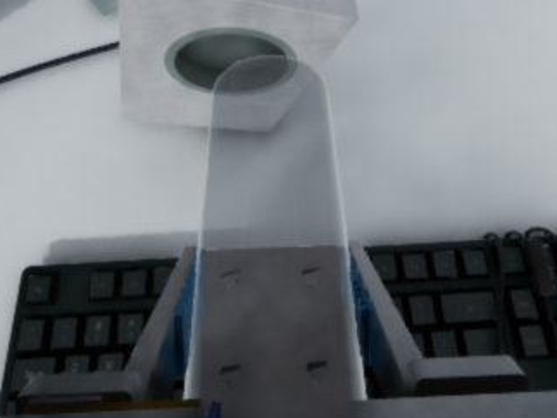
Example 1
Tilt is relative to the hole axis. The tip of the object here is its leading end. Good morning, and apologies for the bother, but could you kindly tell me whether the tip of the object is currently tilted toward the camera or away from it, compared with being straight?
Away
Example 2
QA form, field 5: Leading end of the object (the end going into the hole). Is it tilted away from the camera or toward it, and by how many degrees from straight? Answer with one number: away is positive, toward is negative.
9°
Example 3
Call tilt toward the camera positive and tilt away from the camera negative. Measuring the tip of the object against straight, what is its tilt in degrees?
-9°
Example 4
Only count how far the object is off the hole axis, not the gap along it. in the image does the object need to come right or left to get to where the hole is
left
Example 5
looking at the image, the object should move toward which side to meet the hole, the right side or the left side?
the left side
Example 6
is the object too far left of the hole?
no
